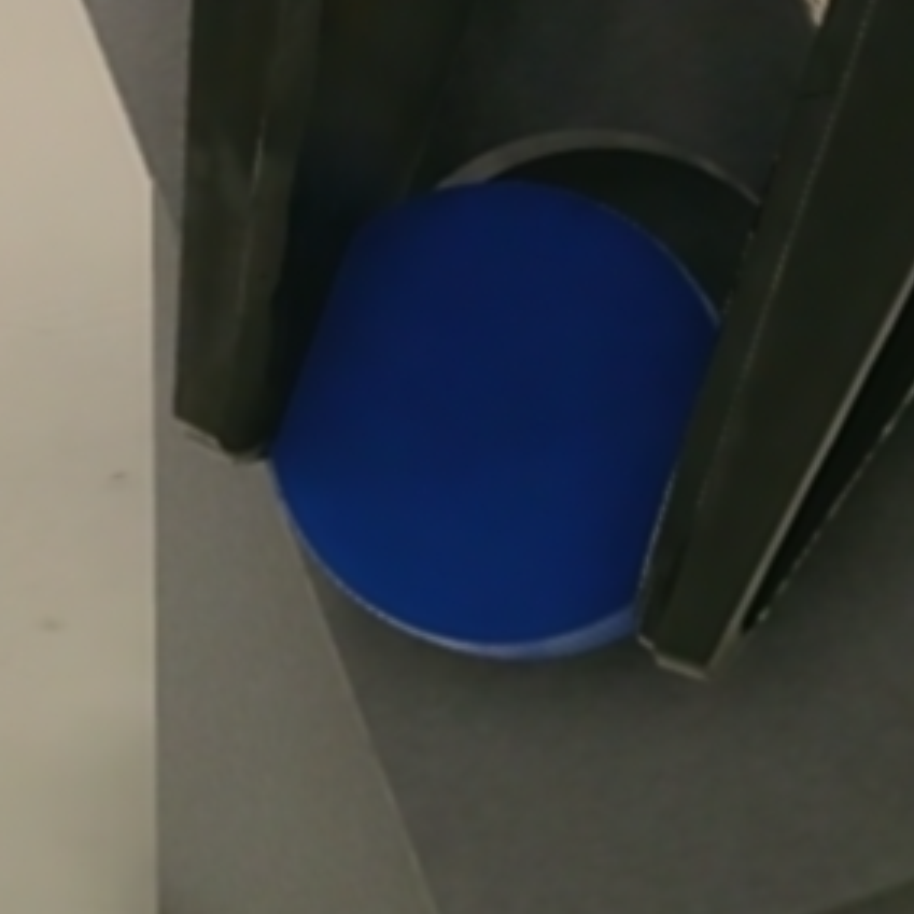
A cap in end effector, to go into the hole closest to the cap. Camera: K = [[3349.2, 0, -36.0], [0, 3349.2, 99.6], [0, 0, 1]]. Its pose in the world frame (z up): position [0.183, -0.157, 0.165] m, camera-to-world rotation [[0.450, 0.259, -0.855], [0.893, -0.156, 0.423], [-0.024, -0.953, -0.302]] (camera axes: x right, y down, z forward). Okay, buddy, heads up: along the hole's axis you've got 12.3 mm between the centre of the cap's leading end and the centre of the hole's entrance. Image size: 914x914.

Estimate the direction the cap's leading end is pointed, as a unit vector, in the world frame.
[-0.60, 0.63, -0.48]
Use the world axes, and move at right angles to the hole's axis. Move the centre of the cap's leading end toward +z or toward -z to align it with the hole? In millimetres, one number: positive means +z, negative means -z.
5.8
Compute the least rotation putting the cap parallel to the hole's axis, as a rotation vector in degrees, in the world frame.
[1, 1, 0]
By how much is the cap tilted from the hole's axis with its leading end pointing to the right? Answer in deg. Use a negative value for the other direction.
0
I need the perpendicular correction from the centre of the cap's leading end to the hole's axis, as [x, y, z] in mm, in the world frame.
[-0.6, 3.6, 5.8]
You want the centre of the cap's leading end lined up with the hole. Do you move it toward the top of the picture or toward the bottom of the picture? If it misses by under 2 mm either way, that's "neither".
Up
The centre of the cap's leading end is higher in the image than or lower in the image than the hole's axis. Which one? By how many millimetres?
Lower, 6.2 mm
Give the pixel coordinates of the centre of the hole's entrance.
(585, 358)
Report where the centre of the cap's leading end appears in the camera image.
(519, 429)
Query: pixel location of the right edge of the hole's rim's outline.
(825, 349)
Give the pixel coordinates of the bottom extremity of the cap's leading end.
(526, 659)
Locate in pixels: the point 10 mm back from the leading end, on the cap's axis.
(495, 411)
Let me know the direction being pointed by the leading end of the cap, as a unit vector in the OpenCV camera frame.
[0.31, 0.21, 0.93]
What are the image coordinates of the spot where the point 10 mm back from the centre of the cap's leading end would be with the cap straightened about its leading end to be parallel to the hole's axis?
(495, 414)
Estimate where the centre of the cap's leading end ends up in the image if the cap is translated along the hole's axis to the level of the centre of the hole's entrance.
(546, 446)
